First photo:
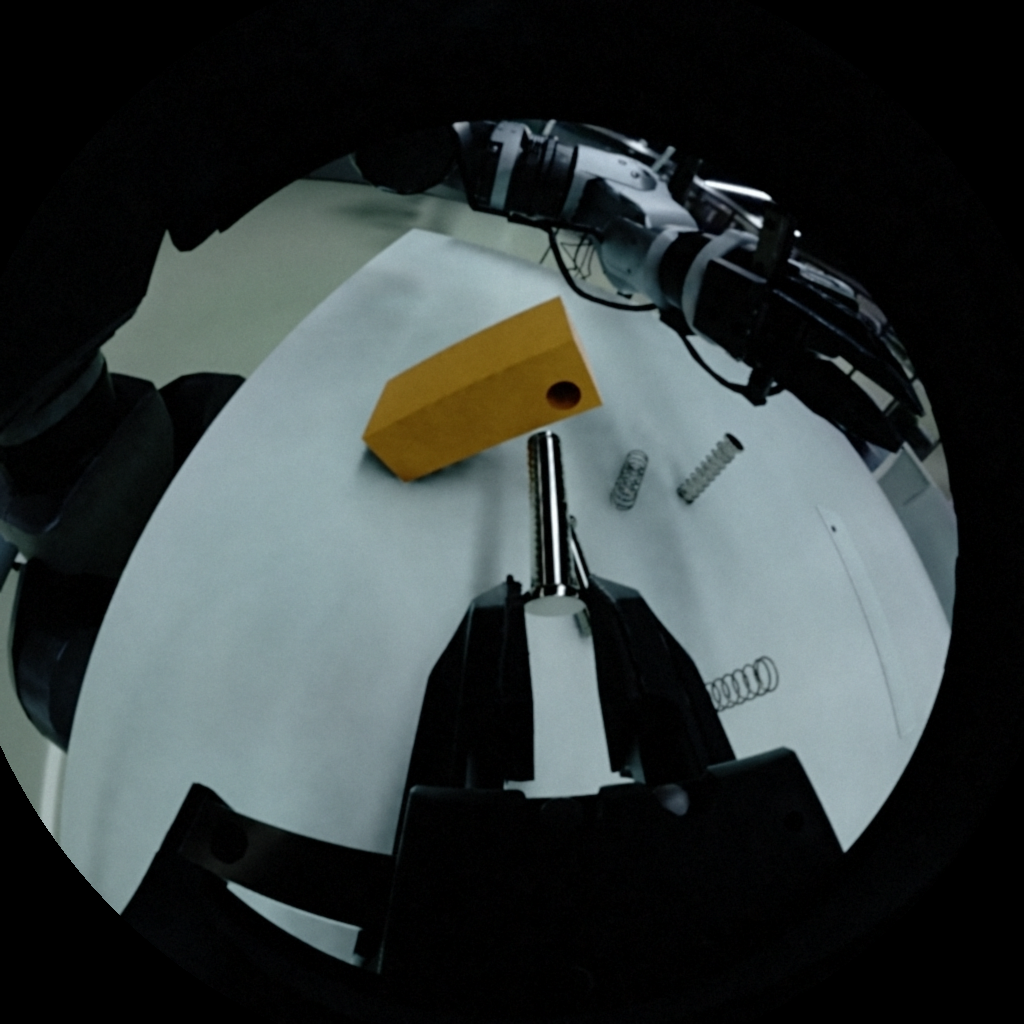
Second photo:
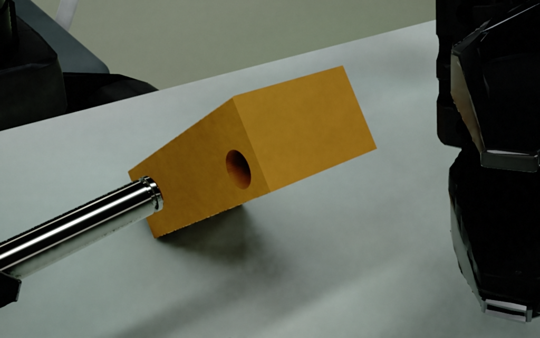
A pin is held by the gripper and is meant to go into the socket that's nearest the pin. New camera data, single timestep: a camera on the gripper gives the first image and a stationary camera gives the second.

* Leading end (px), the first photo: (544, 442)
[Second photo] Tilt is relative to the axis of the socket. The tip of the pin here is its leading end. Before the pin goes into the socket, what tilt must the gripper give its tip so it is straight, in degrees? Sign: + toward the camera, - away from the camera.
-2.3°
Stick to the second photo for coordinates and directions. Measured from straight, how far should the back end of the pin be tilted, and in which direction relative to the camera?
2.3°, toward the camera
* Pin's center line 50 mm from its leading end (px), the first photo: (552, 579)
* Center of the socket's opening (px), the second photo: (238, 169)
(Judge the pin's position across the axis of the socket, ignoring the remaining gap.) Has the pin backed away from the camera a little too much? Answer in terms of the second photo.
Yes
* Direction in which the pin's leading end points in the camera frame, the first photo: [0.00, -0.83, 0.55]
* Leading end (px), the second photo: (153, 192)
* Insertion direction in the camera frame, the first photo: [0.00, -0.77, 0.64]
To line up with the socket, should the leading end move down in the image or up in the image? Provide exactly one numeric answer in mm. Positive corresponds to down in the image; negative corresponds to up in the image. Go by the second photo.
2.5
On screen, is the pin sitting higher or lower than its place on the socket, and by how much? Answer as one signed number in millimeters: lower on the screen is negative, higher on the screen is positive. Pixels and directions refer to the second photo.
+2.5 mm
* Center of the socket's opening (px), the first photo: (563, 396)
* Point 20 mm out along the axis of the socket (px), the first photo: (569, 427)
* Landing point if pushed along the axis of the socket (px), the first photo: (539, 398)
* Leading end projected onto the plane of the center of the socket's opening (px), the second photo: (222, 167)
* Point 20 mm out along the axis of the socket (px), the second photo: (187, 188)
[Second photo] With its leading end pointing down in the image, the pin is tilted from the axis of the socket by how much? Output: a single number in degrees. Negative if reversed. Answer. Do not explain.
-5.7
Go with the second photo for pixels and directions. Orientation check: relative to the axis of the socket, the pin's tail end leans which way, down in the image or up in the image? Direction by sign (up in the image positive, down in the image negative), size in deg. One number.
-5.7
